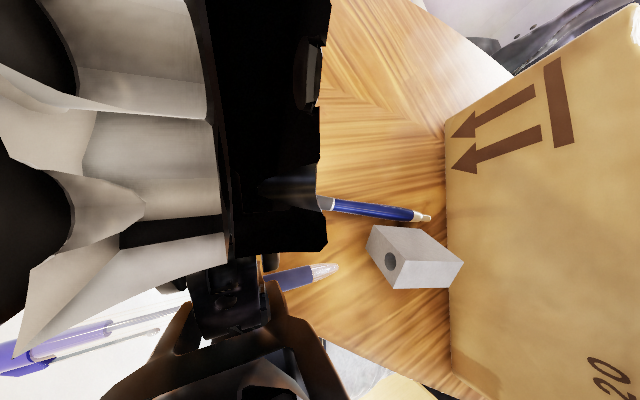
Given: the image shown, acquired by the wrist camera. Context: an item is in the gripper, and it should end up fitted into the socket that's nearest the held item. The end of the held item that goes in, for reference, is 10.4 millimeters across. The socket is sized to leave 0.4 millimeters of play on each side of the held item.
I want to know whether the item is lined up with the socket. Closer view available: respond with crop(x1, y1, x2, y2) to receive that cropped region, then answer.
crop(250, 170, 410, 330)
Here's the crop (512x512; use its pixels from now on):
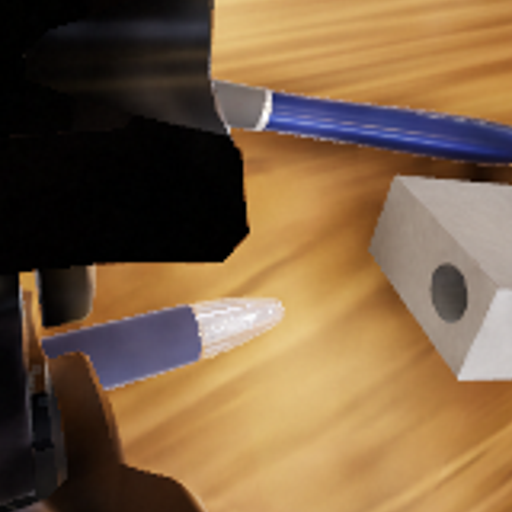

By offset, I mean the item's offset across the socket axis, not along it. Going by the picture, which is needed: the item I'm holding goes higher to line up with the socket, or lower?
higher

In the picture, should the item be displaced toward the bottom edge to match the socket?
No

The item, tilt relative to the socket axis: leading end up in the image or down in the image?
up

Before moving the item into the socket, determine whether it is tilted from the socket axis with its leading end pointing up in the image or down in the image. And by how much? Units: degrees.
up, 13°

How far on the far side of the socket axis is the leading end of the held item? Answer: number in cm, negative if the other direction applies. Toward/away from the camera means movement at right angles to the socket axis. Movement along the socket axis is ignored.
0.9
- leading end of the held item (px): [278, 309]
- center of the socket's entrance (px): [448, 292]
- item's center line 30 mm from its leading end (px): [123, 350]
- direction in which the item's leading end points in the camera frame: [0.92, -0.10, 0.38]
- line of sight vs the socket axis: 53°
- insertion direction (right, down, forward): [0.95, 0.11, 0.28]
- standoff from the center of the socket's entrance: 3.1 cm
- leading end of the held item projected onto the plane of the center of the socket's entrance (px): [421, 311]
